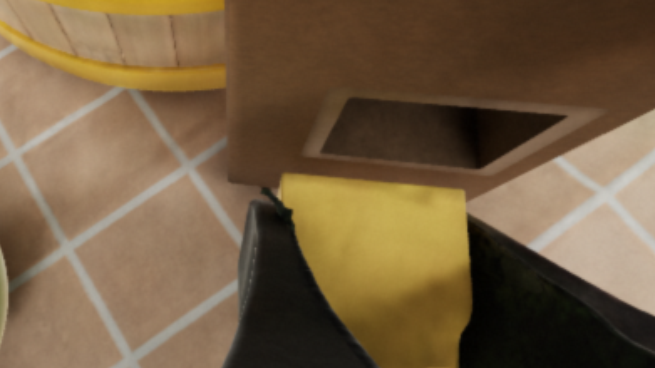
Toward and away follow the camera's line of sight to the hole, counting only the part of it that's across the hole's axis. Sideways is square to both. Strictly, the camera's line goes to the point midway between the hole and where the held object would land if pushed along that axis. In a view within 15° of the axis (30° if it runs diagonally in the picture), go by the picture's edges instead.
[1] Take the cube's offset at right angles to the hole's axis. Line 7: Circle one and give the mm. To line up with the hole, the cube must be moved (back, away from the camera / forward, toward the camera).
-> Forward, toward the camera, 8 mm
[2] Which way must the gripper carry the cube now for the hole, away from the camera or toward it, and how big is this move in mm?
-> Toward the camera, 8 mm.
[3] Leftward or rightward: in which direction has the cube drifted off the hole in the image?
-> Leftward
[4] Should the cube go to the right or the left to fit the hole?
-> It should go to the right.
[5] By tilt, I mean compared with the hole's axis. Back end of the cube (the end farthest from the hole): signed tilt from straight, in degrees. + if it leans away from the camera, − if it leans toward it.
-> 4°
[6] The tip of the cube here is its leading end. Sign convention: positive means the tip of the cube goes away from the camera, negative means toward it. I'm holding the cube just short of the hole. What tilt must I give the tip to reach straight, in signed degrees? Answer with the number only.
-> 4
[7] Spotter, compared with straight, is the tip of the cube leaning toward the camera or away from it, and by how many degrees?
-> Toward the camera, 4°
